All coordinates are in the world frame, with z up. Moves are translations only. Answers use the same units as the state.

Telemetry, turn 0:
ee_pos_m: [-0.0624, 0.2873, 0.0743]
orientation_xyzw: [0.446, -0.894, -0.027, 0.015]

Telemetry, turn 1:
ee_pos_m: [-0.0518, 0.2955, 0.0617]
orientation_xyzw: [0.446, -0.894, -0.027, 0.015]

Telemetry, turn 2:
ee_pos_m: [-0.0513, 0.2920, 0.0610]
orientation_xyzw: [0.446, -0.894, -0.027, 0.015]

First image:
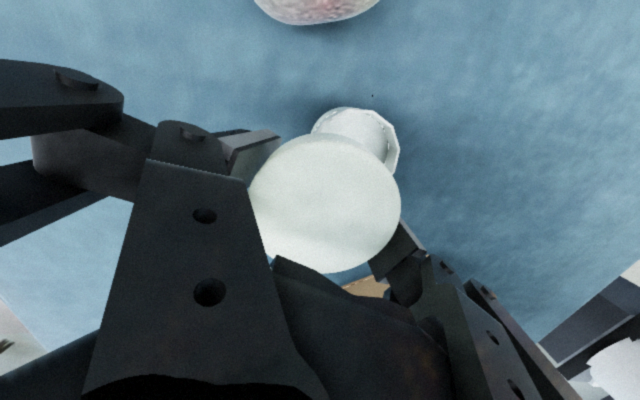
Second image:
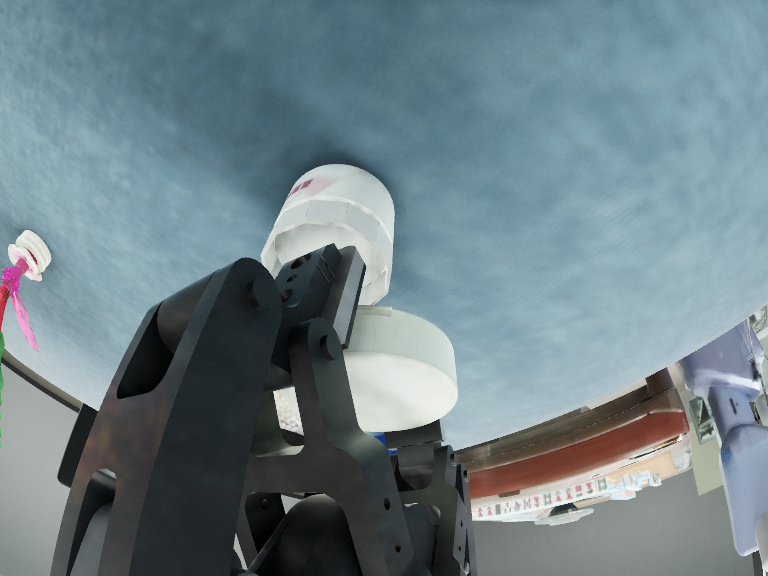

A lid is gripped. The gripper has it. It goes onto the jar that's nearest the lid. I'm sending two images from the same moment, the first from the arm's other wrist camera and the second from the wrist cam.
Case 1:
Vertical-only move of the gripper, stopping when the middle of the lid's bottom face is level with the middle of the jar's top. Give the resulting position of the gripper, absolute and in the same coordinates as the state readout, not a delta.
[-0.0513, 0.2920, 0.0271]
